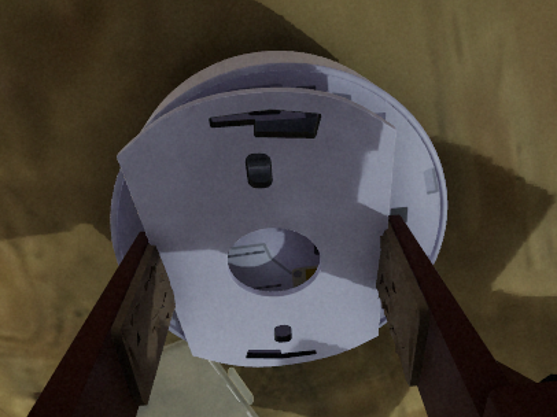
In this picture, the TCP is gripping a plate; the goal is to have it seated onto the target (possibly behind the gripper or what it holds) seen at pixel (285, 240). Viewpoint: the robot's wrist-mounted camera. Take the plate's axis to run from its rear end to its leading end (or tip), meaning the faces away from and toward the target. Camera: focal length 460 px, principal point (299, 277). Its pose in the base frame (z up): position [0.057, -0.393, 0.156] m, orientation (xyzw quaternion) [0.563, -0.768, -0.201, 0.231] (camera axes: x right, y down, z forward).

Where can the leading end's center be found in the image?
(272, 260)
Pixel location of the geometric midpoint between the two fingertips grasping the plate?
(273, 261)
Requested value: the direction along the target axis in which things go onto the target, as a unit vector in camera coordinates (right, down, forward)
[-0.13, -0.57, 0.81]
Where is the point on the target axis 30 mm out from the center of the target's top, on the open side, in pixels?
(298, 303)
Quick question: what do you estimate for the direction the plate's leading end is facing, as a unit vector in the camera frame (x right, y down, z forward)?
[-0.06, -0.71, 0.71]
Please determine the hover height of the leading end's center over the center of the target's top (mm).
11.1 mm
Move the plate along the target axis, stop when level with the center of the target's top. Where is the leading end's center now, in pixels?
(269, 239)
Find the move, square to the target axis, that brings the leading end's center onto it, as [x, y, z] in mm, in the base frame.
[-1.9, -4.4, 0.0]
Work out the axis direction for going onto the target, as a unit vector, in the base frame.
[0.00, 0.00, -1.00]
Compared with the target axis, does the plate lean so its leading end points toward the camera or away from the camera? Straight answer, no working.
toward
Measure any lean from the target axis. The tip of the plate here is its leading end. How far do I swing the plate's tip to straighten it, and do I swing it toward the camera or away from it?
10°, away from the camera
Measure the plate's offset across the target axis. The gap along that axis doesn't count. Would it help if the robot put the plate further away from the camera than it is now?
Yes
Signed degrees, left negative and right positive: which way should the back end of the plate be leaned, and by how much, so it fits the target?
+5°
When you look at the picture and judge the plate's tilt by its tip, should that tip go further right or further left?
The tip should go further left.
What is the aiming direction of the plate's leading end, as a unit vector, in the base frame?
[0.15, -0.11, -0.98]
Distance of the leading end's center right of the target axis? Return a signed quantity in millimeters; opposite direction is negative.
-4.7
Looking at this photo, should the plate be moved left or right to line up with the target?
It should be moved right.
